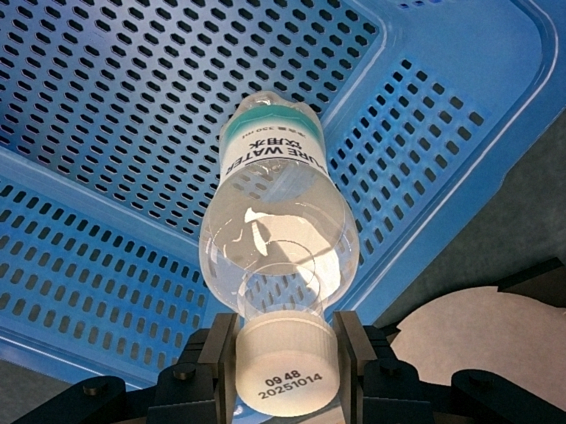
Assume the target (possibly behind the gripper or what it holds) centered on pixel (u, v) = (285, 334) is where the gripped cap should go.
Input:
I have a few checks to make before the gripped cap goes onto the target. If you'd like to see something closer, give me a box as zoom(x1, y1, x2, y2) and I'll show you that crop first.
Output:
zoom(210, 244, 390, 424)
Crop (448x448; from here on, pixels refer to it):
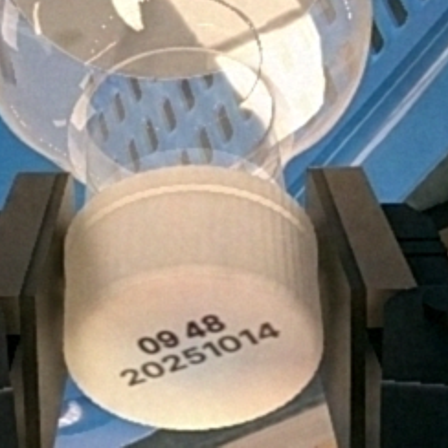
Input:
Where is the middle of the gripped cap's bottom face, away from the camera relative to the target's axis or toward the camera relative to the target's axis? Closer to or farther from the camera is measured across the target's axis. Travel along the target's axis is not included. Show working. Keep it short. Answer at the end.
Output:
Leading end at (190, 252), target at (187, 226)
Gap along the axis ≈ 1.7 mm
Pushed straight on, it lands at (189, 241)
Its miss has a component of 15.2 px away from the camera
Scale that way ≈ 6.01 px/mm
Offset = 15.2 / 6.01 = 2.5 mm
Final answer: away
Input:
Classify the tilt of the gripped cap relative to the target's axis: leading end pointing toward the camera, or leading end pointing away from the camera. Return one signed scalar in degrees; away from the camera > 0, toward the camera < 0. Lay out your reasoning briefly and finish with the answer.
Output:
If it were straight, the gripped cap would be seen about 46° from end-on
It's seen about 50° from end-on
Its rear end leans 50 - 46 = 4° away from the camera, so its leading end points toward the camera
Final answer: -4
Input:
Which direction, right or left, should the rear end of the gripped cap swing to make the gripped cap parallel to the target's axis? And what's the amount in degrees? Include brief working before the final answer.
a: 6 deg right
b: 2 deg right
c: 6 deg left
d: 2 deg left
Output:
Leading end at (190, 252)
10 mm back along its center line: (192, 322)
If it were straight, that would be at (195, 317)
The difference has a component of 2.7 px left
At about 8.8 px/mm, that's 2.7 / 8.8 = 0.3 mm
Its rear end leans asin(0.3 / 10) = 2° that way, so its leading end points right
Final answer: b
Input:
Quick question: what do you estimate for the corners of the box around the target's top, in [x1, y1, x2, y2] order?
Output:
[84, 147, 289, 299]
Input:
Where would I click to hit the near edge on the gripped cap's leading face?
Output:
(183, 163)
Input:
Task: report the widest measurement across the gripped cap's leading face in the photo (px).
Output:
253 px
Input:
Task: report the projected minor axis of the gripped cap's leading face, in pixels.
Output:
167 px
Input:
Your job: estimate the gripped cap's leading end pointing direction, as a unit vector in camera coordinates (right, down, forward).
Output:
[-0.02, -0.57, 0.82]
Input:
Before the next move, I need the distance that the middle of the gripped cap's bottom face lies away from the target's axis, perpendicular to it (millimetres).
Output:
2.5 mm
